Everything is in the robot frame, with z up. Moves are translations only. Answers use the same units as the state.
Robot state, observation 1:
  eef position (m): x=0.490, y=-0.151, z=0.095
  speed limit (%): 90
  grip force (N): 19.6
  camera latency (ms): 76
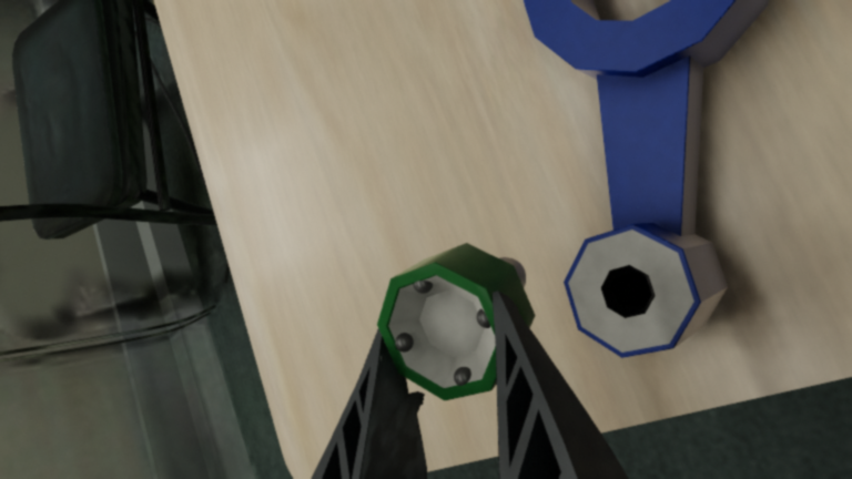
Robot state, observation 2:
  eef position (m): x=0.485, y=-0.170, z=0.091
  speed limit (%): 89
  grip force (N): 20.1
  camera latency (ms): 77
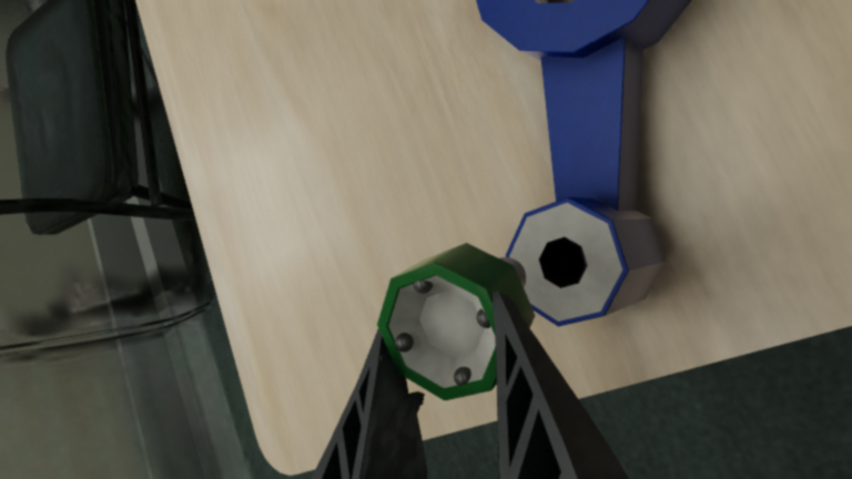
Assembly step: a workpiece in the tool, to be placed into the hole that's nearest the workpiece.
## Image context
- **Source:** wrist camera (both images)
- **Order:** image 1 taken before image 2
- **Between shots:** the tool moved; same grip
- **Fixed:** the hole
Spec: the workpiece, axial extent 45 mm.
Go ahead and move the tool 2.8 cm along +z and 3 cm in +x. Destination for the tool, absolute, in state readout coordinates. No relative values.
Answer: x=0.515, y=-0.170, z=0.119
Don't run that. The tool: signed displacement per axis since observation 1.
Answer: x=-0.005, y=-0.019, z=-0.004
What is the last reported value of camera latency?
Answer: 77 ms
